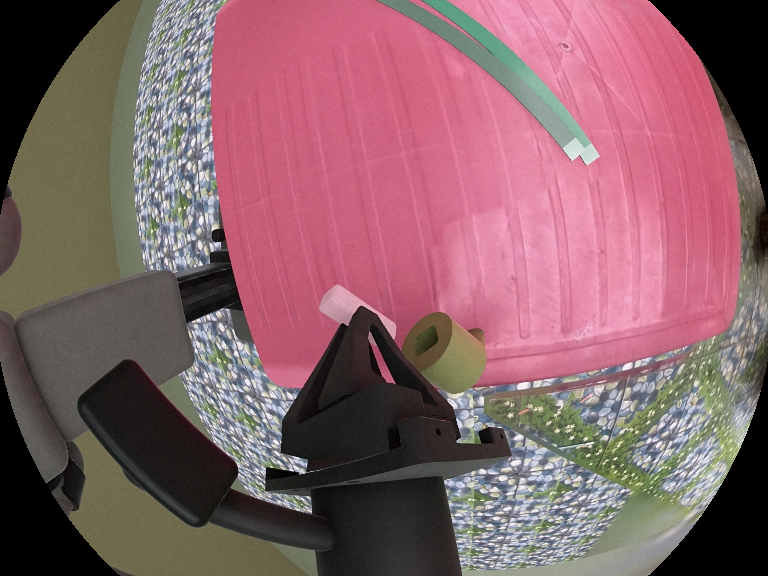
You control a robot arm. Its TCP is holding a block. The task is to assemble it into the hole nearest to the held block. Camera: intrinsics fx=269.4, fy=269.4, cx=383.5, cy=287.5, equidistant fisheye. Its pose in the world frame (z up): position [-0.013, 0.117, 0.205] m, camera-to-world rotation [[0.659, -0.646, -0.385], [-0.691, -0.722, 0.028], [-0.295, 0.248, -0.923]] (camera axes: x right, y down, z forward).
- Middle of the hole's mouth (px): [425, 340]
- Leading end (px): [388, 336]
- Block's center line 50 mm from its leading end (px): [326, 296]
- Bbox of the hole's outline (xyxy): [413, 325, 438, 356]
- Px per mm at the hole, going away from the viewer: 0.8
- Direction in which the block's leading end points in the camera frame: [0.73, 0.55, 0.41]
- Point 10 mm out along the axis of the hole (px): [415, 334]
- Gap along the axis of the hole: 26.9 mm
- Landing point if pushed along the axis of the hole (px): [416, 354]
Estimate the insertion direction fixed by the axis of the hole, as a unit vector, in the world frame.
[-0.03, -0.90, -0.44]
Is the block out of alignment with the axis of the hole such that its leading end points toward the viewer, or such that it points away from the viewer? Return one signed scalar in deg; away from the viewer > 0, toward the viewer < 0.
0.6
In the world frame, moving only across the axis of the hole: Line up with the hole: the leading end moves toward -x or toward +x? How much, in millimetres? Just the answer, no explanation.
+x, 10.0 mm
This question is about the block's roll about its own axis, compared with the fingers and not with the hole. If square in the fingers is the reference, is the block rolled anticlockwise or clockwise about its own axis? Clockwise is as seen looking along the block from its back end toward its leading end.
Clockwise
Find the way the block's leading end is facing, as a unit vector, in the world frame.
[-0.03, -0.89, -0.46]
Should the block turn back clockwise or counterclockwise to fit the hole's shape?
counterclockwise
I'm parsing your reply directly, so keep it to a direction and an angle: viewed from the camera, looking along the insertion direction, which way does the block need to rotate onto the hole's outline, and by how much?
counterclockwise 12.2°
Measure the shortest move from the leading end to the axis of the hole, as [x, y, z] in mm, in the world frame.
[10.0, 2.4, -5.6]
